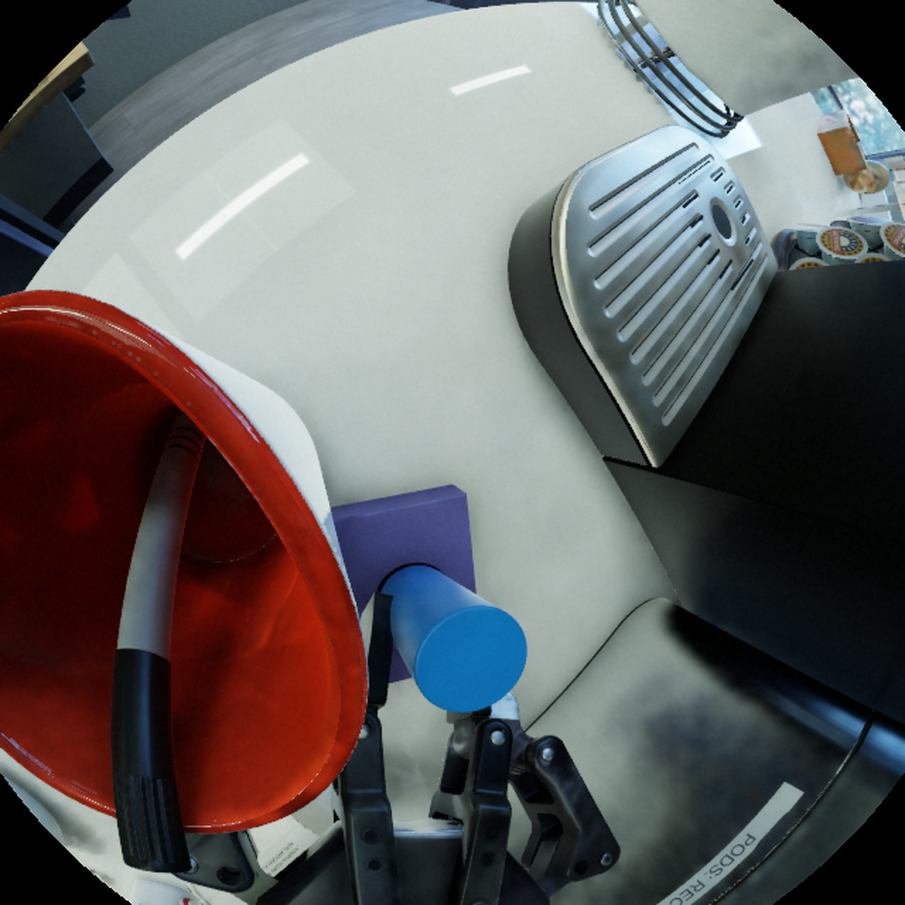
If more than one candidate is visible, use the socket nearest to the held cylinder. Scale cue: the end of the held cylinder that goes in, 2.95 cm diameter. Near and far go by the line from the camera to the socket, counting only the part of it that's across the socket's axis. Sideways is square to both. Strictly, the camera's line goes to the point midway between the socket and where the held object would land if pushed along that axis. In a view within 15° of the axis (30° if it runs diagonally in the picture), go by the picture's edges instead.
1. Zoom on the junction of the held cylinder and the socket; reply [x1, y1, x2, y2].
[290, 510, 570, 790]
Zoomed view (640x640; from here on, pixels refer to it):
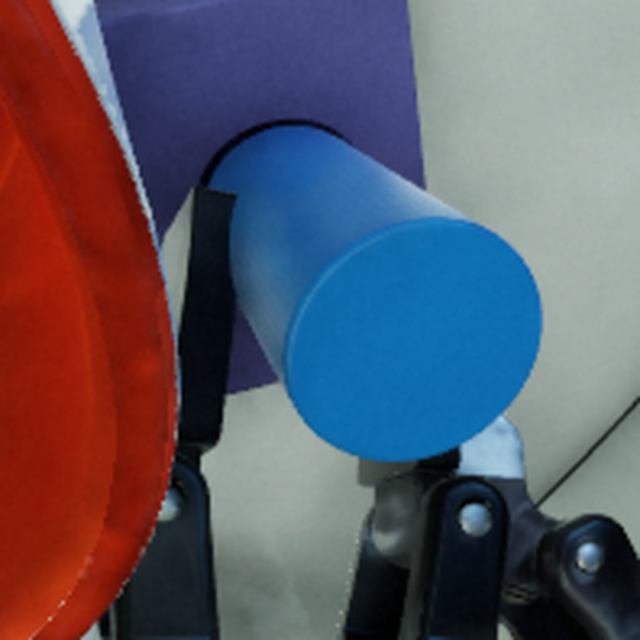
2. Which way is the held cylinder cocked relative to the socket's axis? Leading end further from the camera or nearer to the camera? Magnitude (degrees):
Further, 14°
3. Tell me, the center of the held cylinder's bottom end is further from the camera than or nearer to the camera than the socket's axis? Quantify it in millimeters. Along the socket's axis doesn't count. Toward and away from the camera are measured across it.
Nearer, 0.3 mm
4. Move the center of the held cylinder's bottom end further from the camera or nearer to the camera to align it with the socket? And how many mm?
Further, 0.3 mm
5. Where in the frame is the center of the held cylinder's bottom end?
(290, 210)
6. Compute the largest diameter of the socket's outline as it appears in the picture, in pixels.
175 px
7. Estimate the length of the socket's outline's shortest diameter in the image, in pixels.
146 px
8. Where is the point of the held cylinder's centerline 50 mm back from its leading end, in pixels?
(390, 320)
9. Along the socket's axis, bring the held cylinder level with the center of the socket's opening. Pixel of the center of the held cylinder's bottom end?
(283, 196)
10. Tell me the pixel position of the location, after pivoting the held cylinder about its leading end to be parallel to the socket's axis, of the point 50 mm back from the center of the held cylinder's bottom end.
(399, 405)
